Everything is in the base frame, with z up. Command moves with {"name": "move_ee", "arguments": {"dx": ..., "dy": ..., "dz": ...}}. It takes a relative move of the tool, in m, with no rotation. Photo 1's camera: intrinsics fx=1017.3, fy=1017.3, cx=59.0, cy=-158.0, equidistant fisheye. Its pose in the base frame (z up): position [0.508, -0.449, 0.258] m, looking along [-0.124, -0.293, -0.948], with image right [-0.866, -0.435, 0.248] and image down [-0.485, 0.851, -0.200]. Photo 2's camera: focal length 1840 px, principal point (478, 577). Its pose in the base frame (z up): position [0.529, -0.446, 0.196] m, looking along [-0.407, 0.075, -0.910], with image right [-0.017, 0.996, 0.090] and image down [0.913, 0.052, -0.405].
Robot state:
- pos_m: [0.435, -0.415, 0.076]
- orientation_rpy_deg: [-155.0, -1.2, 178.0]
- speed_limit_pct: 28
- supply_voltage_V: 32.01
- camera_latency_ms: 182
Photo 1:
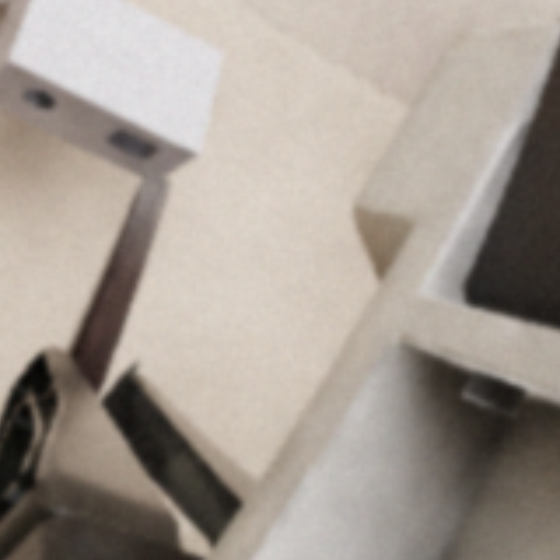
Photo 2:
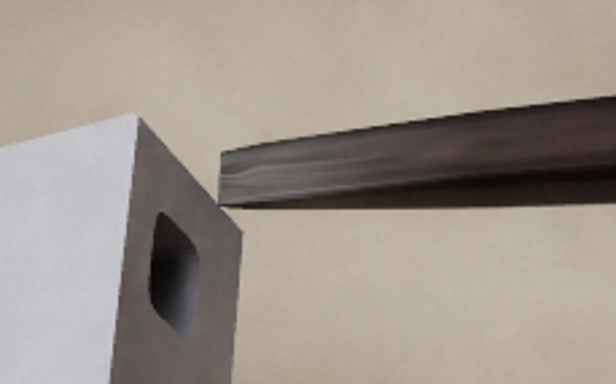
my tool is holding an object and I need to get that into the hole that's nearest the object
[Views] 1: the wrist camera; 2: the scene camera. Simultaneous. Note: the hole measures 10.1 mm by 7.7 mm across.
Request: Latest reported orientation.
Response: [-155.0, -1.2, 178.0]
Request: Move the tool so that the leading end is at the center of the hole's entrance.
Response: {"name": "move_ee", "arguments": {"dx": 0.006, "dy": -0.004, "dz": -0.007}}
